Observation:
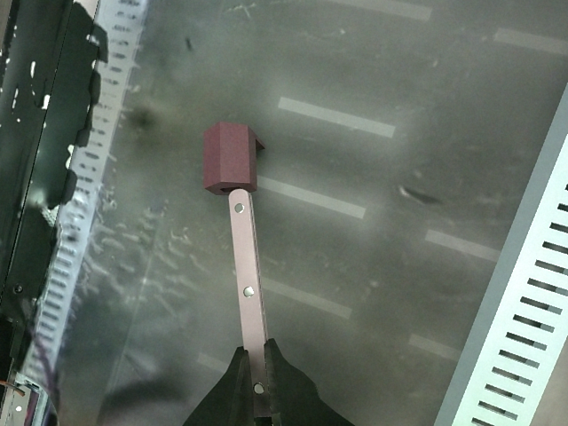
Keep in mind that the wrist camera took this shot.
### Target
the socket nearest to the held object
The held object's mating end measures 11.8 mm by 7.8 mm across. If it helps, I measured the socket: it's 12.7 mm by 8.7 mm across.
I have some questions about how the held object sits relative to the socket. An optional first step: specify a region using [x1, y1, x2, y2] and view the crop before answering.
[190, 160, 290, 260]
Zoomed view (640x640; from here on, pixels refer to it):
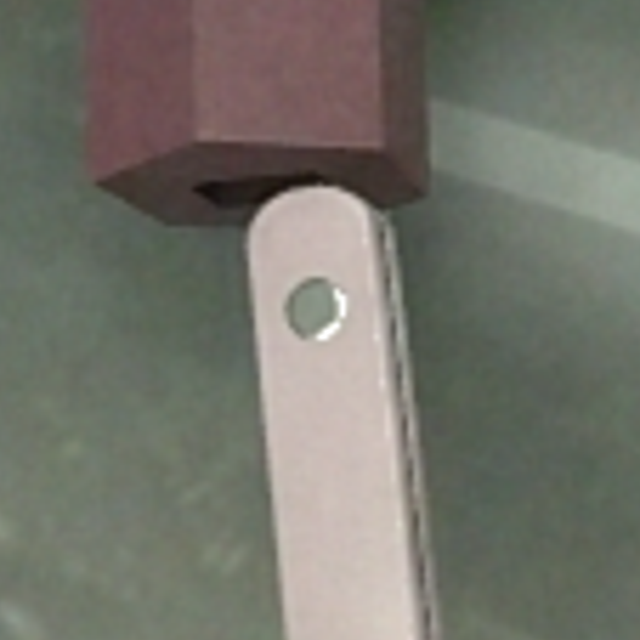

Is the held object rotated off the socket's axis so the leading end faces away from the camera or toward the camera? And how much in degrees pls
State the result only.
Away, 1°

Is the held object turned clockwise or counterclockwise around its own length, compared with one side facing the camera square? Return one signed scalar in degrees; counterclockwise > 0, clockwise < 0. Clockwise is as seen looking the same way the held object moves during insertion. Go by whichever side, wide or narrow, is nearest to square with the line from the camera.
+19

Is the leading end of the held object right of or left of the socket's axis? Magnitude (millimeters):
Right, 5 mm

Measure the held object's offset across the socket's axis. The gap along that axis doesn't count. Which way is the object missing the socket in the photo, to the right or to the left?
It's missing it to the right.

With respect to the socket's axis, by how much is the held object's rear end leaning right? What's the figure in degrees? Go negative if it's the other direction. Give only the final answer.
+4

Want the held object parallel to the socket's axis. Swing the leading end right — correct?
Yes

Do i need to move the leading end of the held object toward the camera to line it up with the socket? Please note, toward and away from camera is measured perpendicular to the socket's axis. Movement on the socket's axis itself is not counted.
No

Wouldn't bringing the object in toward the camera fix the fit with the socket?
No

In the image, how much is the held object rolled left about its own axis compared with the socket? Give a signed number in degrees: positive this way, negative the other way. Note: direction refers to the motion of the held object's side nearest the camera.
+1

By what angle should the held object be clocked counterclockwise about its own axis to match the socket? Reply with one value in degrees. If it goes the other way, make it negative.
-1

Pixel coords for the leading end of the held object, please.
(317,195)

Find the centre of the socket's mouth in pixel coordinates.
(266,190)

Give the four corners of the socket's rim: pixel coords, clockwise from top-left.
(184,184), (314,170), (344,195), (221,209)

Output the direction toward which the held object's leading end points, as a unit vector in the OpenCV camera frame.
[-0.14, -0.97, 0.19]

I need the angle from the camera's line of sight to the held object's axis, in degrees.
72°

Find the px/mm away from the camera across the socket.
3.1

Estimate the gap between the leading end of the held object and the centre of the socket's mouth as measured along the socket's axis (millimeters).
3 mm

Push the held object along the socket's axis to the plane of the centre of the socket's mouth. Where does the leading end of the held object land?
(316,165)

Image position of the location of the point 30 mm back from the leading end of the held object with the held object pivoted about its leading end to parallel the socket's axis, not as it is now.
(327,525)

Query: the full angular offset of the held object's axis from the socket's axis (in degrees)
4°

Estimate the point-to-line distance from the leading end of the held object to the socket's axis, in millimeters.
9 mm
